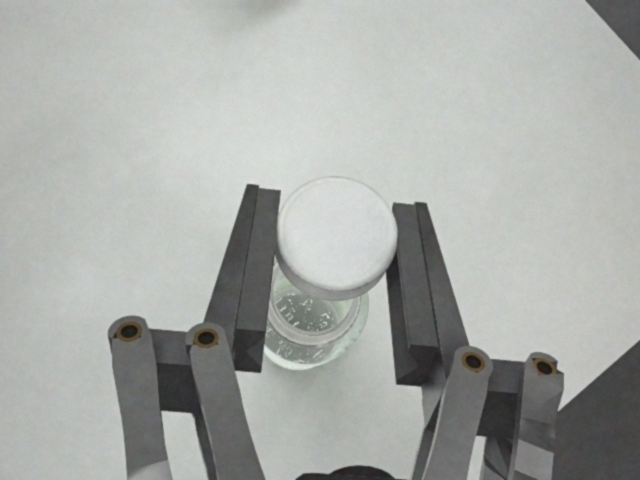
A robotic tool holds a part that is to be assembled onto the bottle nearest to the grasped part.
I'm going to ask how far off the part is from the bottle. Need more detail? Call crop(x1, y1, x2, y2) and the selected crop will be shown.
crop(180, 100, 460, 380)
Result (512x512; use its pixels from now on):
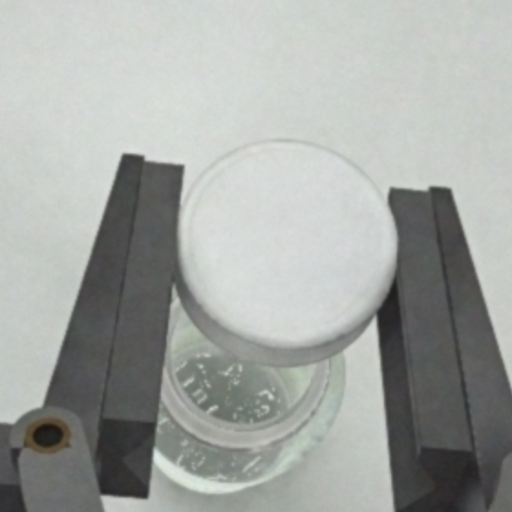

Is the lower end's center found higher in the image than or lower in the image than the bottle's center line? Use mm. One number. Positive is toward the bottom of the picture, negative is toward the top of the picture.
-12

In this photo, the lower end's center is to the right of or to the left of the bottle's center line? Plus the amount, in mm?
5 mm right

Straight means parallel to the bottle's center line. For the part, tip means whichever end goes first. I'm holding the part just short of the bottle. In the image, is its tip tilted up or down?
Down

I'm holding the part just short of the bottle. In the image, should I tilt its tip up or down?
Up

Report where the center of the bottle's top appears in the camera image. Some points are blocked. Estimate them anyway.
(244, 349)

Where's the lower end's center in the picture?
(280, 262)

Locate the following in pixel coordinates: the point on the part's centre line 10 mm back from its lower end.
(286, 244)

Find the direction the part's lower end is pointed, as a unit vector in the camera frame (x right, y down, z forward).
[-0.09, 0.33, 0.94]

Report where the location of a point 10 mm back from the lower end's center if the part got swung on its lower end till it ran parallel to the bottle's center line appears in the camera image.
(285, 249)

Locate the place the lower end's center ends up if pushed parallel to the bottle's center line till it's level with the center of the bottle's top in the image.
(265, 296)

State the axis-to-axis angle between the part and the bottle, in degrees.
6
